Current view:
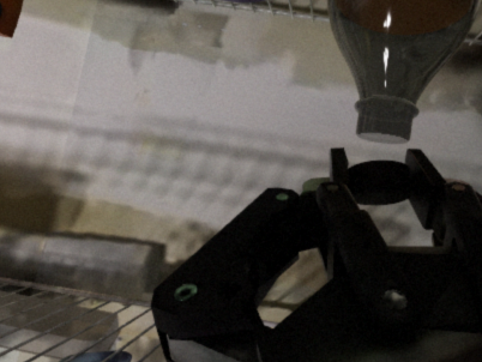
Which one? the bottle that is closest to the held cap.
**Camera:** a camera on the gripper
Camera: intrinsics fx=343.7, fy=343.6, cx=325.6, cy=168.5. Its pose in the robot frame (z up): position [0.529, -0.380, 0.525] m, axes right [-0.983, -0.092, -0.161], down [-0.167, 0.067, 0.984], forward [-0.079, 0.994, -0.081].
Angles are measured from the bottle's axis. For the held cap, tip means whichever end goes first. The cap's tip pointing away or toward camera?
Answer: away

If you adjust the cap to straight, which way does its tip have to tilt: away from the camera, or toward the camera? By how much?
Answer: Toward the camera, 15 degrees

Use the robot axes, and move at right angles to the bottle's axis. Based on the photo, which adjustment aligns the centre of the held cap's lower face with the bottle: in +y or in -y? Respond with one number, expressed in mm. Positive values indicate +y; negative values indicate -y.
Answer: -7.2
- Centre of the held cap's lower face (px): (377, 171)

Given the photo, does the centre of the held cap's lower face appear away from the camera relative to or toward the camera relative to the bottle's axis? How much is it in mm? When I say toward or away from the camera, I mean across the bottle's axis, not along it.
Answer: Can't tell exactly from this view: probably between 0.0 mm and 13.0 mm away. A closer look or another angle would help.

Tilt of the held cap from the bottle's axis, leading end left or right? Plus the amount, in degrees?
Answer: 12 degrees left

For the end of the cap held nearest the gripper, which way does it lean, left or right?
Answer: right
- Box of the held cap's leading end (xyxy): [345, 159, 409, 182]
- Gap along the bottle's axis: 14.4 mm
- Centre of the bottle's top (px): (381, 139)
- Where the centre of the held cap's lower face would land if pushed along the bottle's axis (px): (381, 142)

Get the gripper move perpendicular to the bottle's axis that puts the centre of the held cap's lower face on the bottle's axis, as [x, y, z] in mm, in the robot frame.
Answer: [2.0, -7.2, 0.0]

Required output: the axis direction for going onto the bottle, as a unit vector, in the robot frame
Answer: [0.00, 0.00, -1.00]
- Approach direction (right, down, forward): [0.16, -0.98, 0.08]

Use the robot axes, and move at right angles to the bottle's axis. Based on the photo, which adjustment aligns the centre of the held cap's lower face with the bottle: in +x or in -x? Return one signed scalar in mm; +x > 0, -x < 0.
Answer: 2.0

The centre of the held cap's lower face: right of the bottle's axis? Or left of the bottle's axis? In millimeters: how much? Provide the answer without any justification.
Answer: 0.3 mm right
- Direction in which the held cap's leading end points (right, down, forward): [-0.01, -0.93, 0.36]
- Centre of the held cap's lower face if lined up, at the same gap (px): (377, 170)
